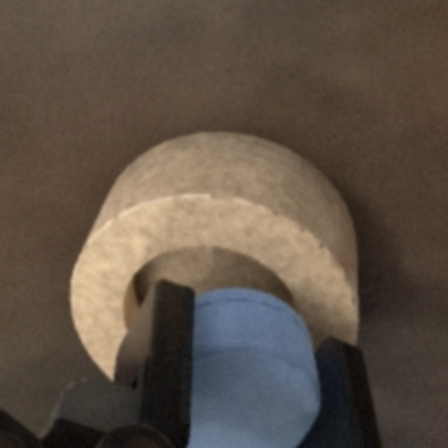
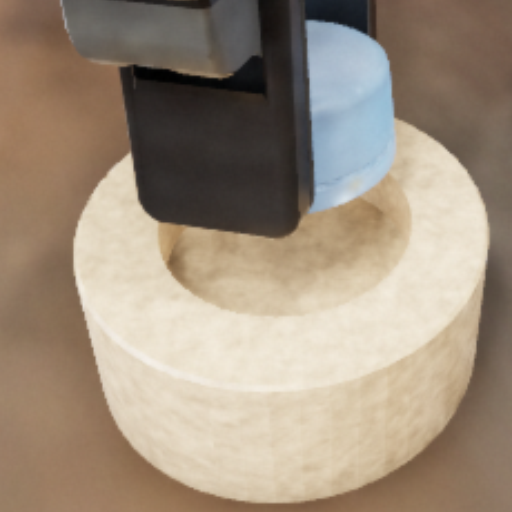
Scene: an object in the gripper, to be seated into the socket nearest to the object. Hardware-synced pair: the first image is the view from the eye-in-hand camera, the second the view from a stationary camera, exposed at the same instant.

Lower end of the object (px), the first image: (232, 351)
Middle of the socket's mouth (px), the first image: (210, 320)
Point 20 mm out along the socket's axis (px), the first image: (194, 393)
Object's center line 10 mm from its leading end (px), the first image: (234, 388)
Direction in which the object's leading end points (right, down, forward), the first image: [-0.02, -0.43, 0.90]
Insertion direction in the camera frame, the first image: [0.15, -0.46, 0.87]
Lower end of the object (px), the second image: (289, 157)
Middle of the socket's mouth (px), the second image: (287, 219)
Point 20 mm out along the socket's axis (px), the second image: (281, 111)
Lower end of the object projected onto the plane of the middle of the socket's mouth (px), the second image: (291, 194)
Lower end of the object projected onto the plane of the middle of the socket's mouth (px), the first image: (236, 327)

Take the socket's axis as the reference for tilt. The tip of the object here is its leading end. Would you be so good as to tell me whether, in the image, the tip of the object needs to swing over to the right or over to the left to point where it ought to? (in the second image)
It needs to swing 3° over to the left.

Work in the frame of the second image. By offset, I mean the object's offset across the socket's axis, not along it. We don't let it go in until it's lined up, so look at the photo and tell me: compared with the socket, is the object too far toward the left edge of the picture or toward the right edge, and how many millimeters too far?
Toward the right edge, 0.8 mm

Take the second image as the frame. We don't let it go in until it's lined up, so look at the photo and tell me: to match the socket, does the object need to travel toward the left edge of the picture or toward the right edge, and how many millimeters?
Toward the left edge, 0.8 mm

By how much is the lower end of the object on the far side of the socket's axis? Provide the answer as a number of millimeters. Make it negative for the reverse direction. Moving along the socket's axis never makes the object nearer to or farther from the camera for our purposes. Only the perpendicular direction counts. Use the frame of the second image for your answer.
5.4

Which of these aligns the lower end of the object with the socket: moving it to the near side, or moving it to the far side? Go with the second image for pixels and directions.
Near side

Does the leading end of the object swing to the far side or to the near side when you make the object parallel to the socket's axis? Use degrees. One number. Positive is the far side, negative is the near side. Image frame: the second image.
10

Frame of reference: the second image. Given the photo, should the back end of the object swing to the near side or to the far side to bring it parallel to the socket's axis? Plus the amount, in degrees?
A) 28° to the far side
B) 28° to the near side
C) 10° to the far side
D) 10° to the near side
D

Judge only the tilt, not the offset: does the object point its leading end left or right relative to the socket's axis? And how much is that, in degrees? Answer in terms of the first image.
Left, 9°

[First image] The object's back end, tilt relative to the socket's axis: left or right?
Right

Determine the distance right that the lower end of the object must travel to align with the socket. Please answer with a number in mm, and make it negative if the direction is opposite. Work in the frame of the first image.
-5.4
